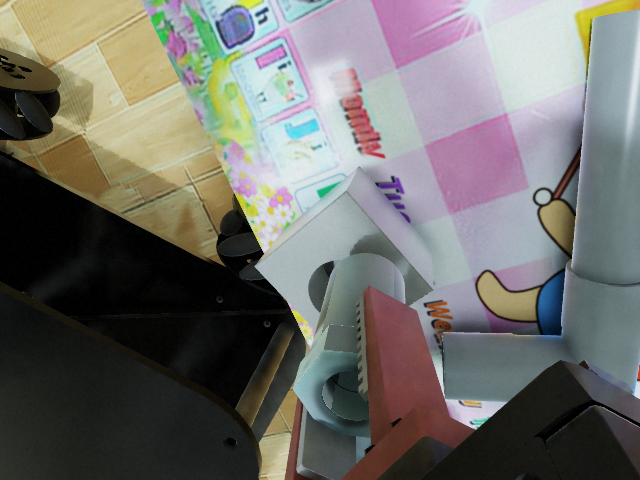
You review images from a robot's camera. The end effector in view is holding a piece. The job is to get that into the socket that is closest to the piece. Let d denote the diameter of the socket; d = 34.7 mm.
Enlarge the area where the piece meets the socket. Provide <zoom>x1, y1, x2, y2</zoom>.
<zoom>220, 120, 540, 440</zoom>
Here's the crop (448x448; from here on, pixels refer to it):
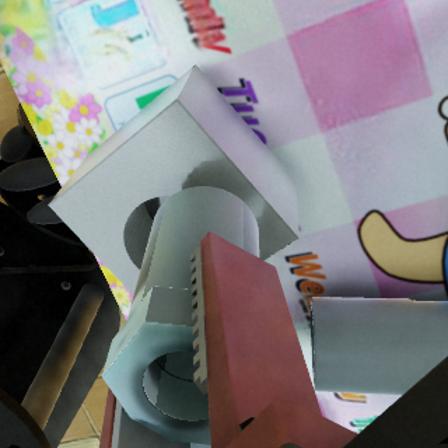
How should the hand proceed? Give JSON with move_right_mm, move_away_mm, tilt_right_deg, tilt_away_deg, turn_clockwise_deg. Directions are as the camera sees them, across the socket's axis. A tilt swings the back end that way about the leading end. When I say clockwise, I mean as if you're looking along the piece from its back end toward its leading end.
{"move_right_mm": -9.7, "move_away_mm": 19.3, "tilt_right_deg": -3, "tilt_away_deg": -2, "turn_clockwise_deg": 0}
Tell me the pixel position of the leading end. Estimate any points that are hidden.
(204, 233)
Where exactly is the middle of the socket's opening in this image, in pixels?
(171, 241)
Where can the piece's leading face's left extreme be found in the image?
(153, 220)
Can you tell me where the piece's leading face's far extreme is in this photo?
(192, 276)
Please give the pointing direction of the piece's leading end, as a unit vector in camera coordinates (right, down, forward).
[0.15, -0.41, 0.90]
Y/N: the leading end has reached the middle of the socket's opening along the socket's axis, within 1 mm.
No
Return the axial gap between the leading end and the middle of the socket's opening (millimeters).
23.9
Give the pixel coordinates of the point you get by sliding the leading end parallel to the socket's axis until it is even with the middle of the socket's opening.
(212, 200)
